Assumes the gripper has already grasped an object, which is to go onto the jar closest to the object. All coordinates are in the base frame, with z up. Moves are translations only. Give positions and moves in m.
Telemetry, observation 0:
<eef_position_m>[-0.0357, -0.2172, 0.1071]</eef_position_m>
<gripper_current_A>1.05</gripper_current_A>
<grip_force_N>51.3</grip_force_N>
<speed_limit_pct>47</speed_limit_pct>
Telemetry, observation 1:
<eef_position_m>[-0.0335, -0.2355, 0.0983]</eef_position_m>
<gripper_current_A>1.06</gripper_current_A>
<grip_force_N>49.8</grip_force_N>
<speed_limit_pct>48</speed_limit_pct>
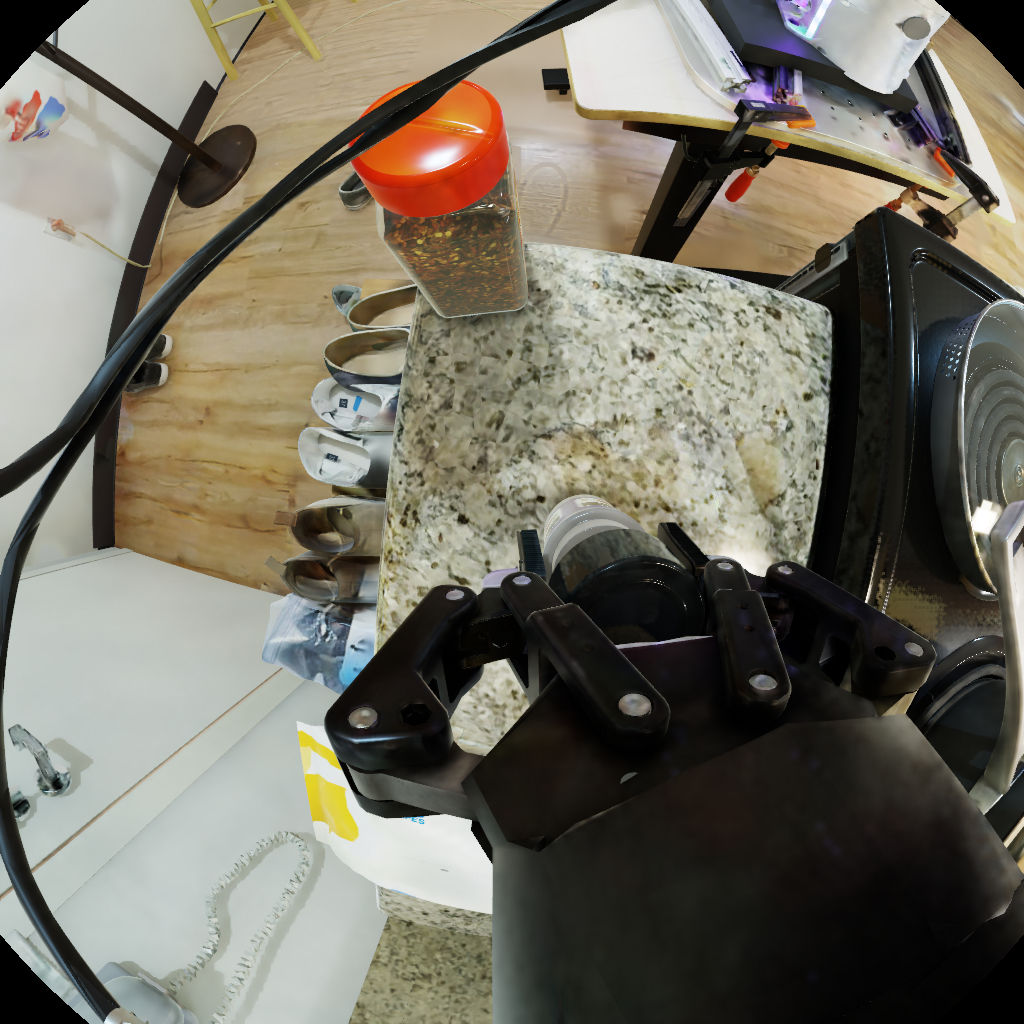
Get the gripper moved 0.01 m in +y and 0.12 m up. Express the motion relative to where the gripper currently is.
[0.0000, 0.0100, 0.1200]

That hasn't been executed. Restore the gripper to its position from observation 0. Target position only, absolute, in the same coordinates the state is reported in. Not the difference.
[-0.0357, -0.2172, 0.1071]
